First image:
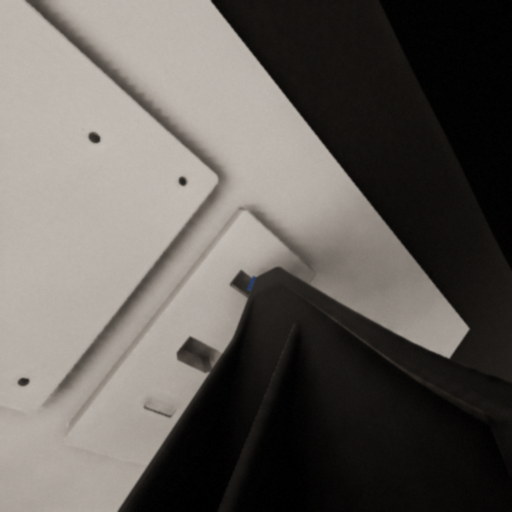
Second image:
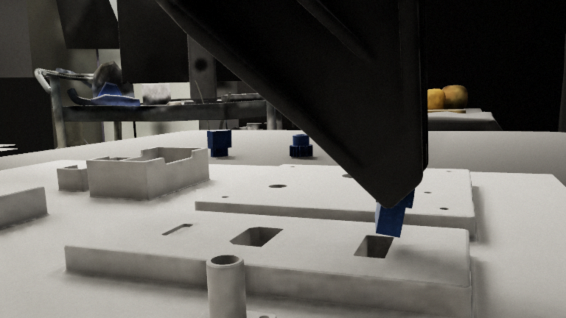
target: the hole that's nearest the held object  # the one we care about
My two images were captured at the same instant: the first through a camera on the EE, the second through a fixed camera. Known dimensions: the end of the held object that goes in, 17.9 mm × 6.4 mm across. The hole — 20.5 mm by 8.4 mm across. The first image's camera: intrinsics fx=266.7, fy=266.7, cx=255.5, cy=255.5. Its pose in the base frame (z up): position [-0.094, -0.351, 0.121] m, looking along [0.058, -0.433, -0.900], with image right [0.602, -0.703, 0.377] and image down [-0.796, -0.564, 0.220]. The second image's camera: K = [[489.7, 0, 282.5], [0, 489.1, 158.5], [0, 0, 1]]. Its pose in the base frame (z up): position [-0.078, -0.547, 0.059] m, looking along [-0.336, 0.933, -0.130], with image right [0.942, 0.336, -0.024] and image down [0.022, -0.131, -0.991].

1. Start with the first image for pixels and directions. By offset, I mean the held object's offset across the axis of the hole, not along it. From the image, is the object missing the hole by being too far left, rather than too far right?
No

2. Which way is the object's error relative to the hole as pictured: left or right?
Right

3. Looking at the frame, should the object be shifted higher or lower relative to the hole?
Lower

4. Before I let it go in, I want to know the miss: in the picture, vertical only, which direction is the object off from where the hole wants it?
Up

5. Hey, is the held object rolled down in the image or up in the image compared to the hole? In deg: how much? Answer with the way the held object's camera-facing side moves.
10.0 degrees down

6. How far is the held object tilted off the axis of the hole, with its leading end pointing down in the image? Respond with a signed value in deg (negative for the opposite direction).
6.7

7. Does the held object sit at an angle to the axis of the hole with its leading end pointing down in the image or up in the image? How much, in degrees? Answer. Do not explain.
6.7 degrees down

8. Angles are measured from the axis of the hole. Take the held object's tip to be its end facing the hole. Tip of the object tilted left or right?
Left

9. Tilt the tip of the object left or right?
Right

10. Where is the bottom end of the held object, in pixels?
(265, 290)

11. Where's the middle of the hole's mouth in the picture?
(251, 289)

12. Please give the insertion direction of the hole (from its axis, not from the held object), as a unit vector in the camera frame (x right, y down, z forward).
[-0.38, -0.22, 0.90]

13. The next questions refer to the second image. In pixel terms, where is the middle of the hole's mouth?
(374, 245)

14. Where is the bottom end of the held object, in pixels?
(386, 225)

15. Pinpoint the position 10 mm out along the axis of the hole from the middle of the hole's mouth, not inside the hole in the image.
(374, 211)

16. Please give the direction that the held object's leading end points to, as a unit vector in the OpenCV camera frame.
[-0.12, 0.97, 0.19]

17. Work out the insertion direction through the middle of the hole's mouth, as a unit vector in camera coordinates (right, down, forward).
[0.02, 0.99, 0.13]

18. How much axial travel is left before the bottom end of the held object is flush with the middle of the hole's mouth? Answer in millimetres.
6.7 mm

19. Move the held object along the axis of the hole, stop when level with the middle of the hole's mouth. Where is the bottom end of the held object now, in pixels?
(386, 248)

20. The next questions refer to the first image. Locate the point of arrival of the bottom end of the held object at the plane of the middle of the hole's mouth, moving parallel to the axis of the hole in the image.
(259, 285)
